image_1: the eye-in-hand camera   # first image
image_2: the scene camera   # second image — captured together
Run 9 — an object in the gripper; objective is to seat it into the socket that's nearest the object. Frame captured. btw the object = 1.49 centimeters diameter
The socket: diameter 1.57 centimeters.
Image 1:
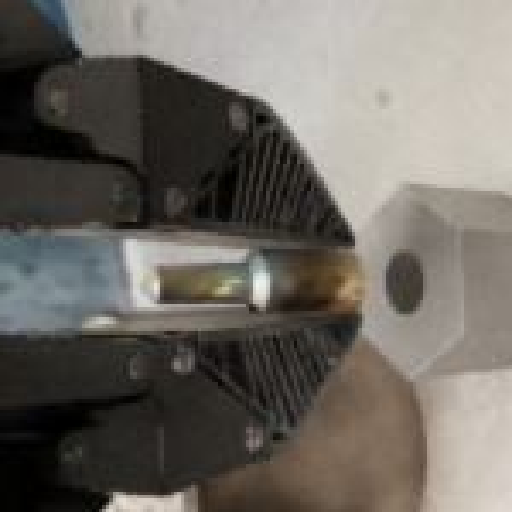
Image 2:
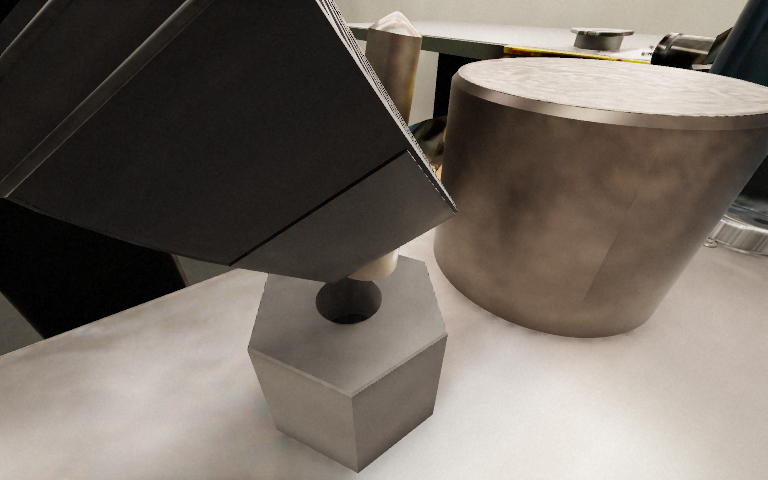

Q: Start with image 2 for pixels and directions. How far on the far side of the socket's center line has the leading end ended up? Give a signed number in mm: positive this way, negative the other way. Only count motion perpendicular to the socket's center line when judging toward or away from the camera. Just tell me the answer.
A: -1
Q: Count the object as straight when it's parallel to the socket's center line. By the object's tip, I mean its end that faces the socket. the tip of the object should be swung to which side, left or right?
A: right
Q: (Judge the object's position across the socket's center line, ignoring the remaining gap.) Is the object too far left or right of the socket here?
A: right
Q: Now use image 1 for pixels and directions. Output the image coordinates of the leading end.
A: (350, 280)
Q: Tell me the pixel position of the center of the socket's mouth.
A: (404, 282)
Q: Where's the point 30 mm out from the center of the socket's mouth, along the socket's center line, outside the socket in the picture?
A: (289, 284)
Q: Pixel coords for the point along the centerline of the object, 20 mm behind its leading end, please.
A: (263, 282)
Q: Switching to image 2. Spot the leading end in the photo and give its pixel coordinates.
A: (362, 257)
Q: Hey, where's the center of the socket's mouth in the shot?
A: (349, 298)
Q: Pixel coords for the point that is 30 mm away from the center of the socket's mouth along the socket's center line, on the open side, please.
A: (340, 183)
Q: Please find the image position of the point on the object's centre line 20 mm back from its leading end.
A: (375, 170)
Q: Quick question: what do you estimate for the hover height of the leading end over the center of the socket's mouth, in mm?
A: 13
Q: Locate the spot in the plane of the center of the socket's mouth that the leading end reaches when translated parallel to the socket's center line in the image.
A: (363, 299)
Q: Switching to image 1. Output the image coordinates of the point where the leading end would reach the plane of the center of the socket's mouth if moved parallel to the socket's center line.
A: (395, 280)
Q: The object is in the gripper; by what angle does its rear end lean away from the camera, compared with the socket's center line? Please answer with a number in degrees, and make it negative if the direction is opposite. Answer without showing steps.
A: 8
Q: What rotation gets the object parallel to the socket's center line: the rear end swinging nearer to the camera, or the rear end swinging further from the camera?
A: nearer
